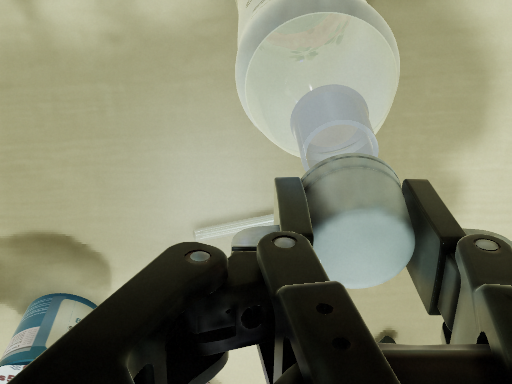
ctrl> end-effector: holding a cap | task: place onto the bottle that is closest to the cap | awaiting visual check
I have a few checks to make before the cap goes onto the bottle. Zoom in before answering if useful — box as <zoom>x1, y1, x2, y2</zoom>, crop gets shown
<zoom>260, 40, 490, 270</zoom>
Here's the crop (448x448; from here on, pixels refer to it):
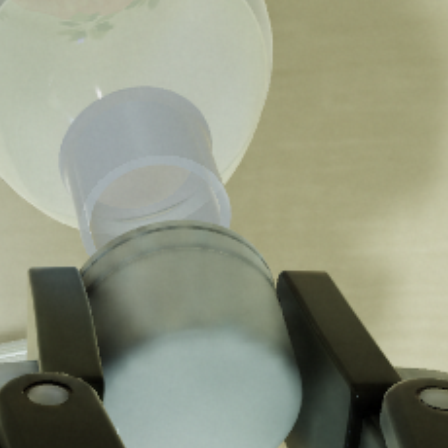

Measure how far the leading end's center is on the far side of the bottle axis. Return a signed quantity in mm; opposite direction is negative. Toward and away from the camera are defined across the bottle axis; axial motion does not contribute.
3

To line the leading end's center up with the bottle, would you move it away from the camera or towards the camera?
Towards

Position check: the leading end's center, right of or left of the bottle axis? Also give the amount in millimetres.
2 mm left

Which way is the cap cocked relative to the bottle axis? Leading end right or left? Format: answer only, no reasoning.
Right

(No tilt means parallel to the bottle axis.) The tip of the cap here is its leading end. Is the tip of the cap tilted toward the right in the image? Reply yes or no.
yes
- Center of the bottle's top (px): [156, 222]
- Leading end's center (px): [168, 304]
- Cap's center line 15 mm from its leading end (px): [183, 367]
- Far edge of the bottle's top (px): [172, 282]
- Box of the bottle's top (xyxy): [81, 155, 231, 284]
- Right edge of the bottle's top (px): [231, 201]
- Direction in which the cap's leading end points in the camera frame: [-0.01, -0.59, 0.81]
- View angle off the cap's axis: 37 degrees
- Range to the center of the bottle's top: 18.7 cm
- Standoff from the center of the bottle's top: 19 mm
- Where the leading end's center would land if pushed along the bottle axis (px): [151, 239]
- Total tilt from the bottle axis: 2 degrees
